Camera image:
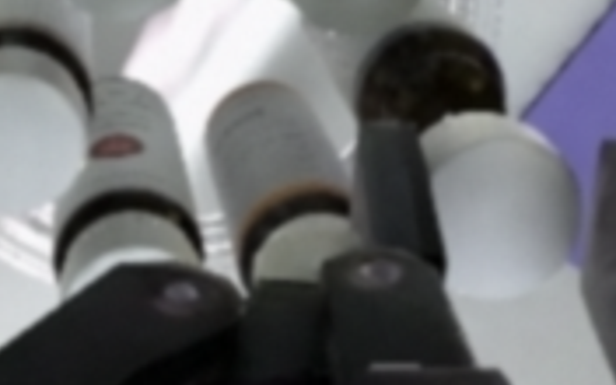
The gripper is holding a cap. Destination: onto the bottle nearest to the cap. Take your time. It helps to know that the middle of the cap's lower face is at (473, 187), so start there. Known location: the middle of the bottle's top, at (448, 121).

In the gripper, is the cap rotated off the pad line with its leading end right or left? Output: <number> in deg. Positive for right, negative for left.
-5

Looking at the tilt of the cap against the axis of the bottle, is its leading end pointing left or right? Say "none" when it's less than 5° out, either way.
none

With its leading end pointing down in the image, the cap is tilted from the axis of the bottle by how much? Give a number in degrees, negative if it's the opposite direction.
6

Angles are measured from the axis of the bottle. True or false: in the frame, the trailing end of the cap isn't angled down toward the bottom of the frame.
True
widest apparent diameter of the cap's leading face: 157 px
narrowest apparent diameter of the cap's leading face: 146 px
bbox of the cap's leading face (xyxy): [396, 111, 550, 260]
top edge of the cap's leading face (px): (475, 110)
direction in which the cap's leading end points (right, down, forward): [-0.10, -0.23, 0.97]
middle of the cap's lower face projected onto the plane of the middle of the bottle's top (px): (423, 118)
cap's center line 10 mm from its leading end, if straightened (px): (496, 217)
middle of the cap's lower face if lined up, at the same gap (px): (503, 189)
